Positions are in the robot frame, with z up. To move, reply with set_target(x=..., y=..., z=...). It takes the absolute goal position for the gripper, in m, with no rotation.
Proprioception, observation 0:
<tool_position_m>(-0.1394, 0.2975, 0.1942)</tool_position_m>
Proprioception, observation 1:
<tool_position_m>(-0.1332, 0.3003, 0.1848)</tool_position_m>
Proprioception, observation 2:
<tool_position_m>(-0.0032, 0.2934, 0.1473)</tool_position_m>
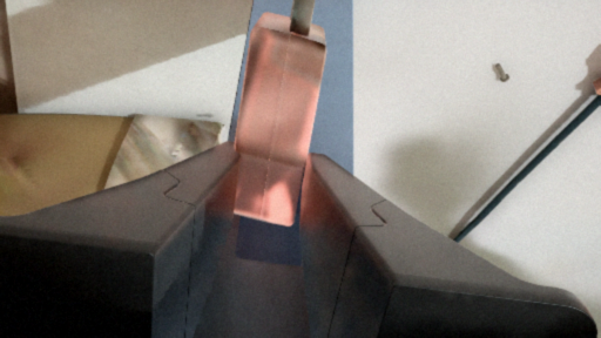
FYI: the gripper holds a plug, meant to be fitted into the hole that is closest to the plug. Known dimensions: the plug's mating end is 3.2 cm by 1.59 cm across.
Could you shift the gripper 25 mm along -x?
set_target(x=-0.0282, y=0.2934, z=0.1473)
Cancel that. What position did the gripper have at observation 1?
(-0.1332, 0.3003, 0.1848)
